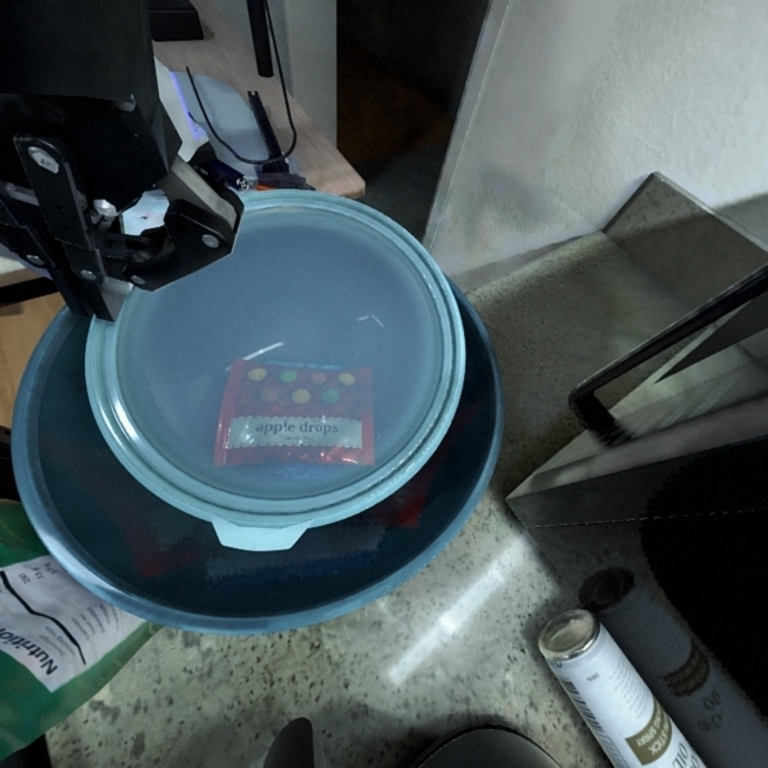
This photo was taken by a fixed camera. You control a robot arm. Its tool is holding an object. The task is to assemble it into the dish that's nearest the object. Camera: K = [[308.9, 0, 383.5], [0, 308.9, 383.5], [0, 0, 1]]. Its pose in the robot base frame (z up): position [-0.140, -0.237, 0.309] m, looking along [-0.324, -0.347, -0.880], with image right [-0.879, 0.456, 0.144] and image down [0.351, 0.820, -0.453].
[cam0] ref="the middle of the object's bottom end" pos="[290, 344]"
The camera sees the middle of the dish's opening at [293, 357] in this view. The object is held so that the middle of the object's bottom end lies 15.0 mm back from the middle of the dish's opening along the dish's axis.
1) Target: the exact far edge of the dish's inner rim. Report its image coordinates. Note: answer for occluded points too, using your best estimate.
[263, 219]
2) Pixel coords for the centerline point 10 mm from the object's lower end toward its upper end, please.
[288, 338]
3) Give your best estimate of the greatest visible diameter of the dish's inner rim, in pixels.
467 px
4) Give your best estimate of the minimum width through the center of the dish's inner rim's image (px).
390 px
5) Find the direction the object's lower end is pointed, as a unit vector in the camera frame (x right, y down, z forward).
[-0.15, 0.28, 0.95]
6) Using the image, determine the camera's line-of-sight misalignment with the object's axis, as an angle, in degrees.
24°
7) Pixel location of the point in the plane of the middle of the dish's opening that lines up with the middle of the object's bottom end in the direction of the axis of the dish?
[293, 357]
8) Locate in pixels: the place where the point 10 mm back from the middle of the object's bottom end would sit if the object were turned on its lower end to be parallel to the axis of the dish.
[288, 335]
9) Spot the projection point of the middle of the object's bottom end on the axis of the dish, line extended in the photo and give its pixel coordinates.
[290, 344]
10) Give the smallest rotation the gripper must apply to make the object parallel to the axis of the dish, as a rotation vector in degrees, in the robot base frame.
[10, -5, 0]
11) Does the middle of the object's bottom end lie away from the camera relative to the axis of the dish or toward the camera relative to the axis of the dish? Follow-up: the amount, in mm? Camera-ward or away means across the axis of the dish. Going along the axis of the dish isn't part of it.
toward, 0.2 mm
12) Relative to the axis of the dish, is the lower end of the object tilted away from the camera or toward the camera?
away
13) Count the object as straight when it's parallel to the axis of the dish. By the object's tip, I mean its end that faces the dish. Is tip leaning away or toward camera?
away
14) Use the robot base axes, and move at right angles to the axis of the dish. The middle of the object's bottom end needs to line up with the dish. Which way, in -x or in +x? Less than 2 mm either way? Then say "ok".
ok
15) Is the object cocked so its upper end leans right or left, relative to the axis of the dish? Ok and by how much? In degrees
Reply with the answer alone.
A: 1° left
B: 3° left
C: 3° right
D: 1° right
B
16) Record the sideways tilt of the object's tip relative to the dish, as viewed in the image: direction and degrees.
Right, 3°
